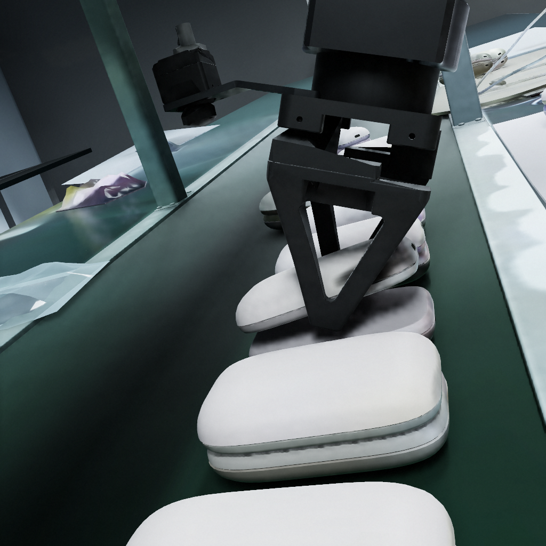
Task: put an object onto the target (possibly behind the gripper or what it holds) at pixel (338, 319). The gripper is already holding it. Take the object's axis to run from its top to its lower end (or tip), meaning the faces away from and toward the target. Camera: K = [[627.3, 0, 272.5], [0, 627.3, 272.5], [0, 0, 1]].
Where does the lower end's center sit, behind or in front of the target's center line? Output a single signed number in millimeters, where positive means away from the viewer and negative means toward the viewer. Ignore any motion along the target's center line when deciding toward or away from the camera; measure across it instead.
+2.7
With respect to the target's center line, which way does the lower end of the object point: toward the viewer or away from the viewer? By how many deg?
toward, 9.5 deg
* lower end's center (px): (331, 295)
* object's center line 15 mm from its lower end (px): (319, 268)
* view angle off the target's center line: 66.7 deg
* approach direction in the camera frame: [0.30, 0.90, 0.30]
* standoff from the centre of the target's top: 12.3 mm
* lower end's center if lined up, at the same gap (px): (331, 297)
